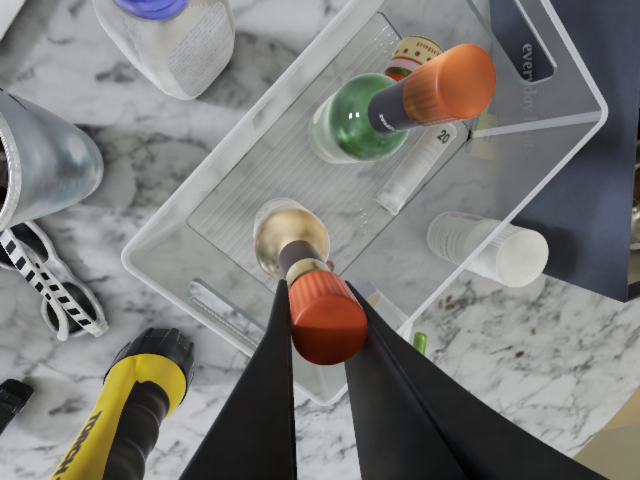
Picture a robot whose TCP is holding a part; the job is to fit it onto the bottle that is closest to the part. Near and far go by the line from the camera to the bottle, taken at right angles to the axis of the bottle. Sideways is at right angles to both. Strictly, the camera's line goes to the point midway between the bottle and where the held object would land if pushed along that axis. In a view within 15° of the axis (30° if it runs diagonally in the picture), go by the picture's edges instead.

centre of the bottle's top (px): [314, 292]
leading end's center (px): [318, 301]
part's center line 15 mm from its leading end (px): [326, 321]
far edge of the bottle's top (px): [323, 313]
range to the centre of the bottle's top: 12.7 cm
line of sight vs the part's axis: 26°
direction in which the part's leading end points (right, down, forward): [-0.18, -0.22, 0.96]
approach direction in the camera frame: [-0.19, -0.22, 0.96]
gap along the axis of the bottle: 13.2 mm
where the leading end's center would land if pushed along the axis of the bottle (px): [312, 288]
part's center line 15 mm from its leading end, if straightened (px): [327, 321]
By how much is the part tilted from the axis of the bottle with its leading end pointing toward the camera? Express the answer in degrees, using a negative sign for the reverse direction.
0
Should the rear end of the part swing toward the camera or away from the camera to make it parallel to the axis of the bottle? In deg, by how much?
0°
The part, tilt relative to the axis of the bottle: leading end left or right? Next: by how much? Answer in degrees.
1° right
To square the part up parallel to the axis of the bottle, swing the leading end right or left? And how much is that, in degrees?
1° left
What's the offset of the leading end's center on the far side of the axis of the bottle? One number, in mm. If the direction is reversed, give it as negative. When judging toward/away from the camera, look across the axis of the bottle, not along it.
-2.2
